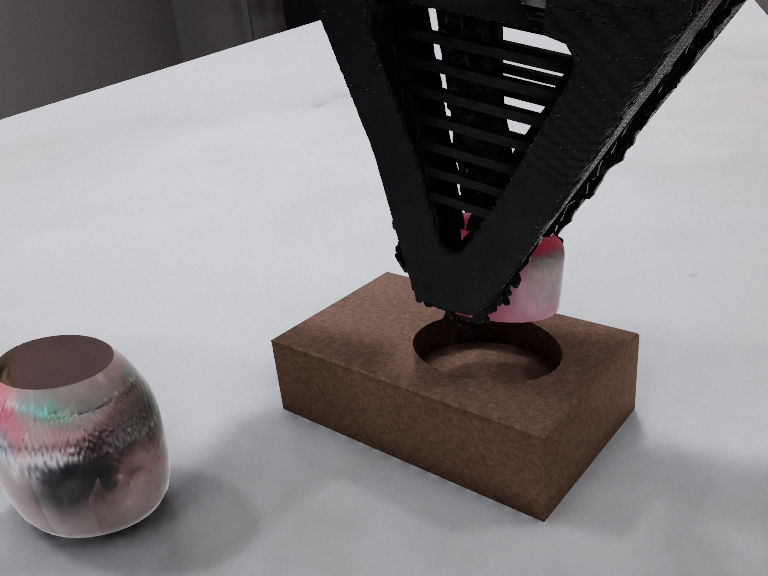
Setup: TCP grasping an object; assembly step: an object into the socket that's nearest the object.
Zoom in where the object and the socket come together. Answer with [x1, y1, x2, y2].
[360, 170, 650, 460]
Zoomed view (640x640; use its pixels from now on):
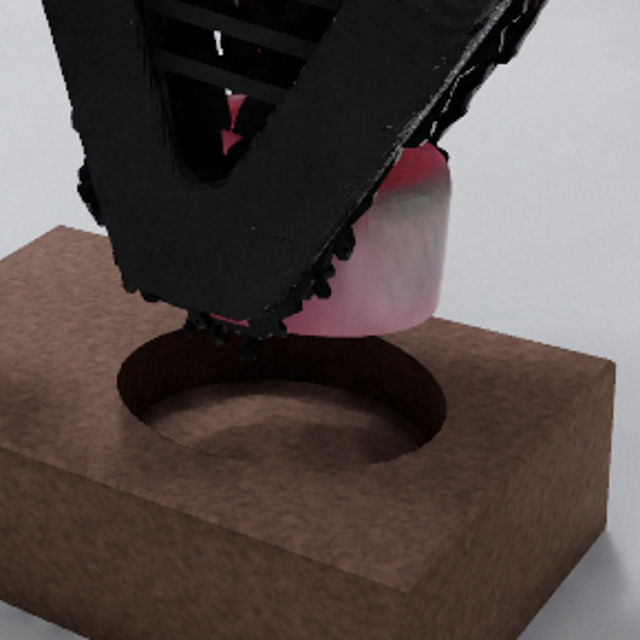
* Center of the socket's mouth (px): (281, 385)
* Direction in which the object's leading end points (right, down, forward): [0.00, 0.92, 0.40]
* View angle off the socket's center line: 60°
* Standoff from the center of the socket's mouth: 13.5 mm
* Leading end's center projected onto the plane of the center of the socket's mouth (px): (280, 384)
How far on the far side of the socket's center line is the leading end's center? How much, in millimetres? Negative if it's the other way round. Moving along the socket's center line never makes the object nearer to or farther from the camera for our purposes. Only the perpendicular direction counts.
0.4
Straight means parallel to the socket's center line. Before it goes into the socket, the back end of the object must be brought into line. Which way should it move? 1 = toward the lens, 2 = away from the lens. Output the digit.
1
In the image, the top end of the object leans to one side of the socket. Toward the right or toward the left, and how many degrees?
Toward the right, 5°
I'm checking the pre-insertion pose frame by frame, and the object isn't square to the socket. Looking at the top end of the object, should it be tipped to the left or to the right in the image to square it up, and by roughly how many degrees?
To the left, about 5°
